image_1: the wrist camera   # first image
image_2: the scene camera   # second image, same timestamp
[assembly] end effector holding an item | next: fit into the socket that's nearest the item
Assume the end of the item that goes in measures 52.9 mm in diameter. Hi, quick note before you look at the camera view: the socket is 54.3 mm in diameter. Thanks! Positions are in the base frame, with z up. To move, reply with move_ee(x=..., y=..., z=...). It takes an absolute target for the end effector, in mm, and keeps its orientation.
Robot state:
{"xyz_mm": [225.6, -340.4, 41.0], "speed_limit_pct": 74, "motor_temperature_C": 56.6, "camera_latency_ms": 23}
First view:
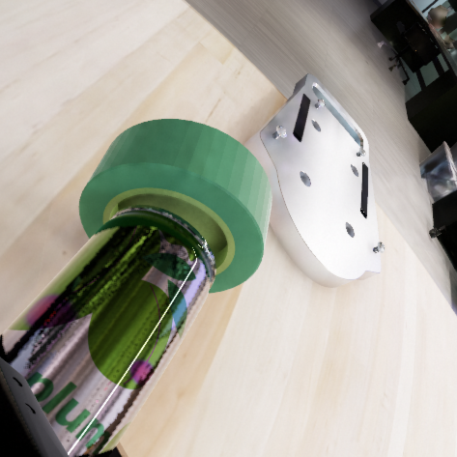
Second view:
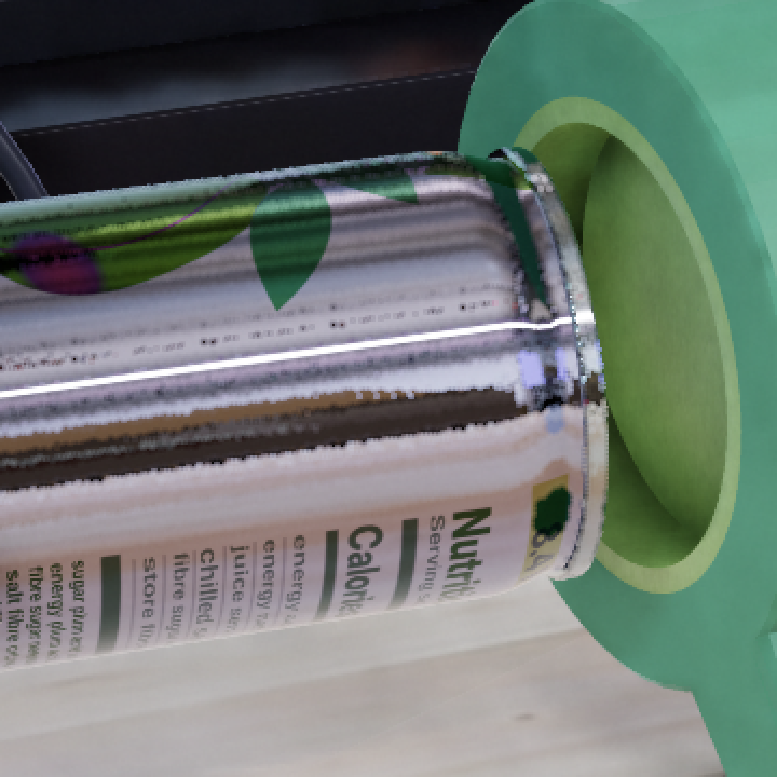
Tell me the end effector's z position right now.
41.0 mm
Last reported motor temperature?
56.6 C
